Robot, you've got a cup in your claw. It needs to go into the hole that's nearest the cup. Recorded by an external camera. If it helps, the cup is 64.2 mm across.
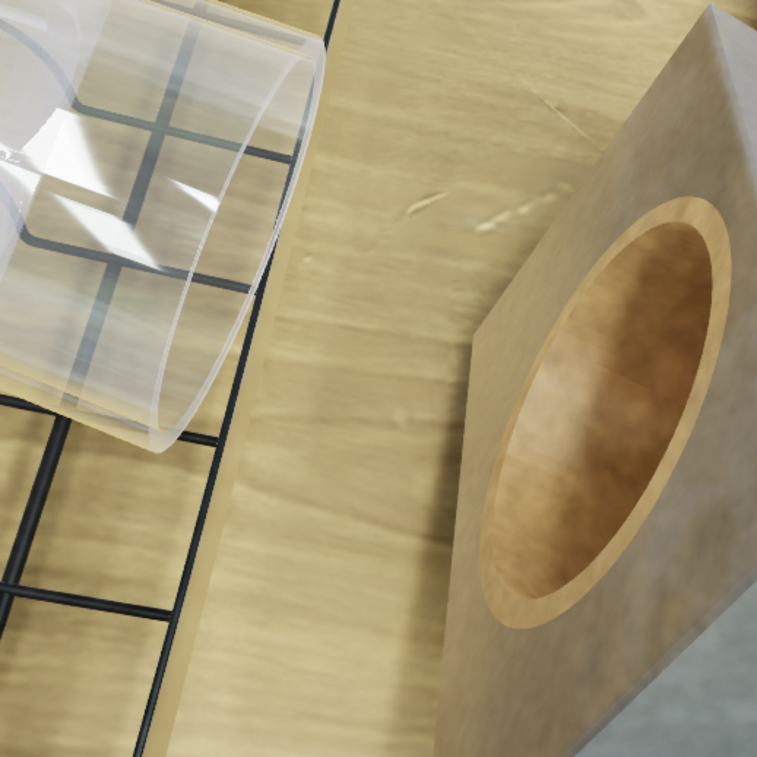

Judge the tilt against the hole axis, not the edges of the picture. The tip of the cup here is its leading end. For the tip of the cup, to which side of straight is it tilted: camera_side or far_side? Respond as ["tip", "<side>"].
["tip", "far_side"]

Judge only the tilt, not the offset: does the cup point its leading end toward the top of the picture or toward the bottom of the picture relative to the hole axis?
up
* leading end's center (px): [233, 240]
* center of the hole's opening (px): [592, 403]
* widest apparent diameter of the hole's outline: 411 px
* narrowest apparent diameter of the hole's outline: 150 px
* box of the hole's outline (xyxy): [492, 222, 711, 599]
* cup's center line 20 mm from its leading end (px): [95, 188]
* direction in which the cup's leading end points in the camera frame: [0.85, 0.34, 0.40]
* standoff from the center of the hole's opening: 61.3 mm
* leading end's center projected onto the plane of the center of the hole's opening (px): [589, 407]
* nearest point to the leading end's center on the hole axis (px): [236, 235]
